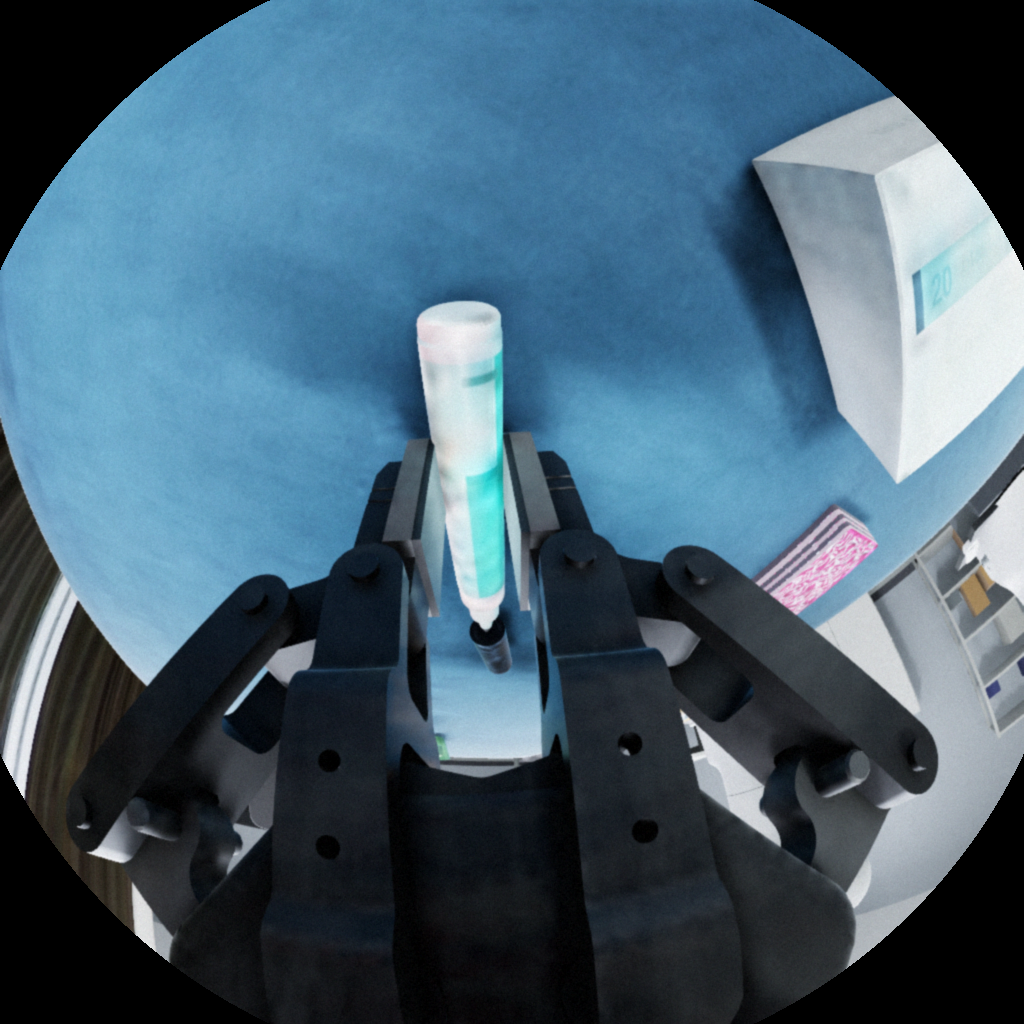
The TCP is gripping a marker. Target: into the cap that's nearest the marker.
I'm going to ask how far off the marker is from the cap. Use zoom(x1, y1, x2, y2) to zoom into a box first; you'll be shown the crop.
zoom(430, 580, 530, 680)
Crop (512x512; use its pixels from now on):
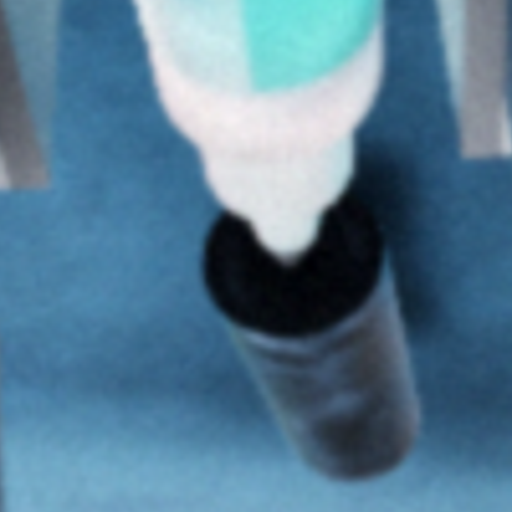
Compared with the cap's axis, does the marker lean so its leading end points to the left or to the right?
left
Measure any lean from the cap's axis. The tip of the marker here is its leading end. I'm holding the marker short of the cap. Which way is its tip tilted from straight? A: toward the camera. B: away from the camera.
B
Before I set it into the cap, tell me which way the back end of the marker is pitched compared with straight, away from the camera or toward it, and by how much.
Toward the camera by 2°
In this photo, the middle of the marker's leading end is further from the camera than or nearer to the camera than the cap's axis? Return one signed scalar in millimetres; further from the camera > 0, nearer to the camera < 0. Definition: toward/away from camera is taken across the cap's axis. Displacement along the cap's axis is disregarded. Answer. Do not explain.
-2.3
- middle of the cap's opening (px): (292, 255)
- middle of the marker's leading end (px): (289, 255)
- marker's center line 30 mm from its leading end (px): (270, 80)
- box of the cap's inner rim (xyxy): [223, 193, 362, 318]
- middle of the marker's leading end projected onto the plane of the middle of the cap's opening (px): (298, 277)
